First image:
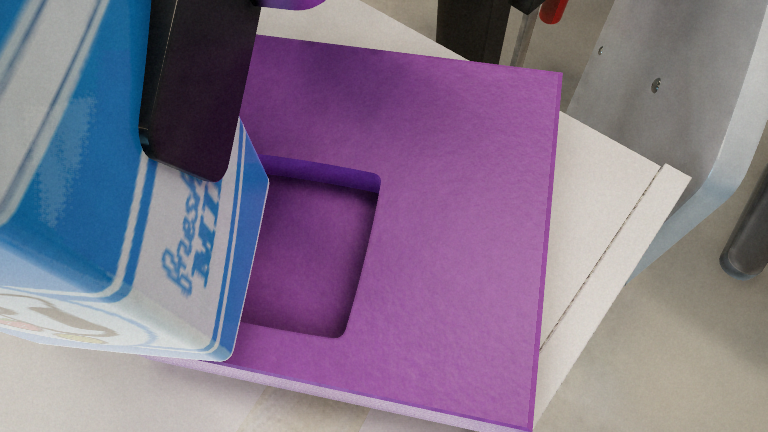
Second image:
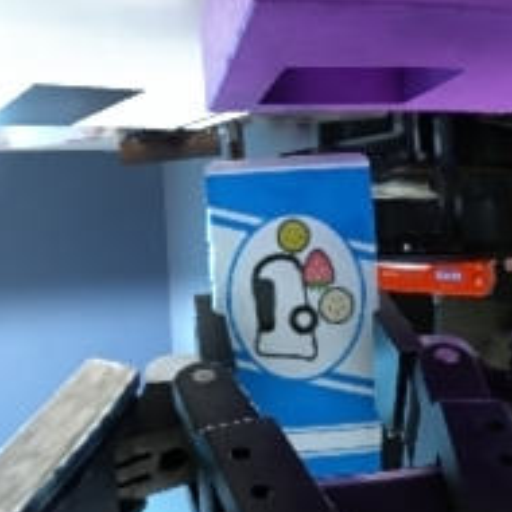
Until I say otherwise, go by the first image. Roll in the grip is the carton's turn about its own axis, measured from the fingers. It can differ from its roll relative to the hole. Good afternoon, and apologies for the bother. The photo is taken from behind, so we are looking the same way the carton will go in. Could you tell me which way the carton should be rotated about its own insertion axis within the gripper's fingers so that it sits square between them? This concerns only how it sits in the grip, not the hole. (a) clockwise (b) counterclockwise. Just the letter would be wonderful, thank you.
a
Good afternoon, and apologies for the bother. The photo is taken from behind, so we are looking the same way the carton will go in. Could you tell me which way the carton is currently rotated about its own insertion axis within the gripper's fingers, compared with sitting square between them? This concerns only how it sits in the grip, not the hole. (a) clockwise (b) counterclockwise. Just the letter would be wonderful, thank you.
b
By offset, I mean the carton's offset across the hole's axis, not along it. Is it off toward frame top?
No
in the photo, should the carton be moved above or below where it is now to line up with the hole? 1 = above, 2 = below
1
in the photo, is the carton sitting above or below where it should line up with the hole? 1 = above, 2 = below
2
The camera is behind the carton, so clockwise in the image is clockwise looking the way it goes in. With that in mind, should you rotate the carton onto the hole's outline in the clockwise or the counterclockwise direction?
Rotate it in the clockwise direction.
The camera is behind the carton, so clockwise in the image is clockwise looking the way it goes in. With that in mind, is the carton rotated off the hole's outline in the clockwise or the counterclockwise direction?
It's rotated off in the counterclockwise direction.
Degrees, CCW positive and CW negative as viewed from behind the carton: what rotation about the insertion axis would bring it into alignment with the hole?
-6.1°
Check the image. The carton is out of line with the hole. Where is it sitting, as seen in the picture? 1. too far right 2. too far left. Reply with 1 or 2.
2
